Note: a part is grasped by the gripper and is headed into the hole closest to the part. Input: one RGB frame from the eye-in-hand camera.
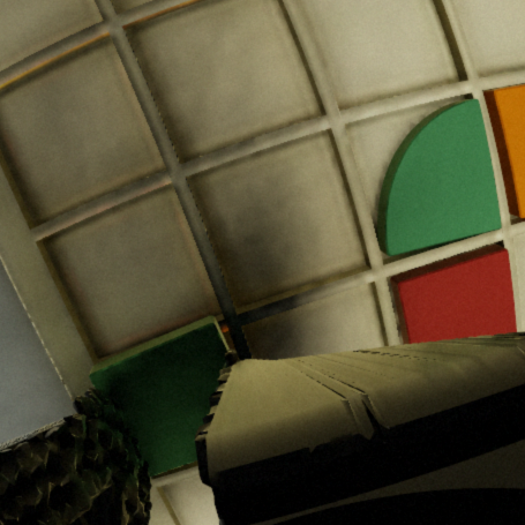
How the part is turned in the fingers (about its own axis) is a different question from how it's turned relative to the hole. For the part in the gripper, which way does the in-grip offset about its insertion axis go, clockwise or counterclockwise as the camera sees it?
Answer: counterclockwise

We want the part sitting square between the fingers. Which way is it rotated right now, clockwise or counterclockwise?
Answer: Right now it's rotated counterclockwise, by 5°.

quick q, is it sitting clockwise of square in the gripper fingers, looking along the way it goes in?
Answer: no

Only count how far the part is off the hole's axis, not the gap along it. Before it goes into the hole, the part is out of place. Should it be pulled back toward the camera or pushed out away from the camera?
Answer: Pushed out

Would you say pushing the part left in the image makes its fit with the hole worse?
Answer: Yes

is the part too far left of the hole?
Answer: yes

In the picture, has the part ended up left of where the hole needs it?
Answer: Yes

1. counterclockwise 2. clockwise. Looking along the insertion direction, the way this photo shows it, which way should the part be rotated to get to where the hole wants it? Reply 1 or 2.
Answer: 2

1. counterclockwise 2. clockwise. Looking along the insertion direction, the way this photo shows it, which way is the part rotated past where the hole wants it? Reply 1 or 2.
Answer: 1
